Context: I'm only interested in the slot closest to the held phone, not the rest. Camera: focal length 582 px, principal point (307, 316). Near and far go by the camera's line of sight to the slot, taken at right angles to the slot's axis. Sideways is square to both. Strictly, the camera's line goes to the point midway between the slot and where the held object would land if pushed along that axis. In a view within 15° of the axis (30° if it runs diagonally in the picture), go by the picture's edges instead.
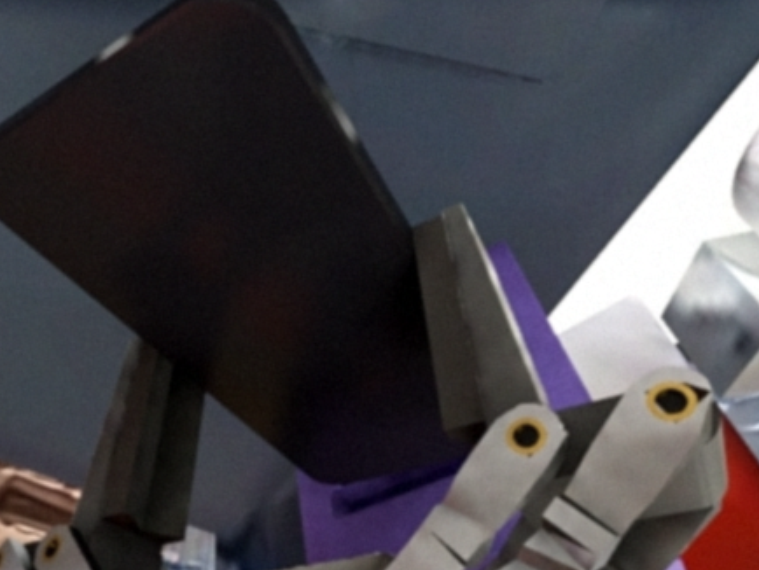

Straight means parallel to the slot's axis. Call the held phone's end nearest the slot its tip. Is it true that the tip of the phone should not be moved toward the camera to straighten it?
Yes

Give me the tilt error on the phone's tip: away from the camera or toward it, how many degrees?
Toward the camera, 3°

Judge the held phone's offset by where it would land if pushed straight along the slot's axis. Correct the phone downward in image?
Yes

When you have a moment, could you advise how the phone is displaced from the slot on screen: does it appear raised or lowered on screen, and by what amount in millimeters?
Raised, 2 mm

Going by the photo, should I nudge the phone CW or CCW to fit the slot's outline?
Nudge it 8° CCW.

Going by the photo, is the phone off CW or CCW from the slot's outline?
It's off 8° CW.

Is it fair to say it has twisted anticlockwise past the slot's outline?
No

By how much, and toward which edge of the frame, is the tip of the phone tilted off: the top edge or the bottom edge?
3° toward the bottom edge

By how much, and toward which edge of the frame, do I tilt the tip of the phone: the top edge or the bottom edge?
3° toward the top edge
